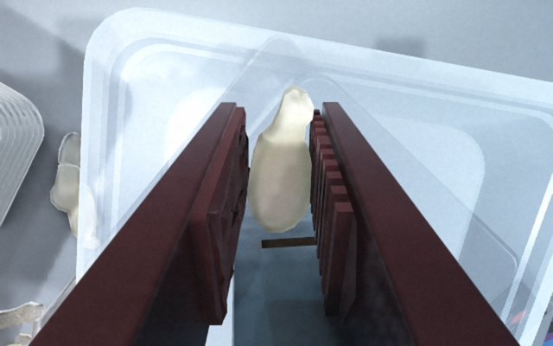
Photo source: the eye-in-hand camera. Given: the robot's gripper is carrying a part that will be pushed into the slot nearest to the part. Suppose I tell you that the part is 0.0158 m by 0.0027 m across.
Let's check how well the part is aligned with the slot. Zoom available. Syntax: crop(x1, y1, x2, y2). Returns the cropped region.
crop(160, 40, 420, 300)
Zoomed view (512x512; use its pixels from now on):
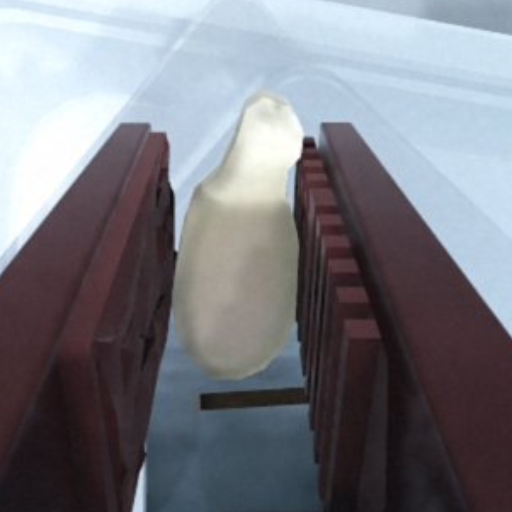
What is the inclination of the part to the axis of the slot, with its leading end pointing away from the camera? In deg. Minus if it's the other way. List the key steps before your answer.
If it were straight, the part would be seen about 67° from end-on
It's seen about 57° from end-on
Its tail end leans 67 - 57 = 10° nearer to the camera, so its leading end points further from the camera
Final answer: 10
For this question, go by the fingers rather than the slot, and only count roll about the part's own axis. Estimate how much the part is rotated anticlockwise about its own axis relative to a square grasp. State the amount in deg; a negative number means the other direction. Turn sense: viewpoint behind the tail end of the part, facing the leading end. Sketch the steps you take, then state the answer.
Across its leading end, its midline runs from (199, 373) to (258, 374)
Square in the fingers, that would run from (198, 370) to (258, 377)
So it's rolled about 10° anticlockwise
Final answer: 10
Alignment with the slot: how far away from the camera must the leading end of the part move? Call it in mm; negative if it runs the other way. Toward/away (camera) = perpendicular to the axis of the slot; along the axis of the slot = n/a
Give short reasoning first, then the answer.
Leading end at (228, 373), slot at (271, 397)
Gap along the axis ≈ 2.3 mm
Pushed straight in, it lands at (229, 391)
Its miss has a component of 6.0 px further from the camera
Scale that way ≈ 3.35 px/mm
Offset = 6.0 / 3.35 = 1.8 mm
Final answer: -1.8
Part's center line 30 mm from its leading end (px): (261, 139)
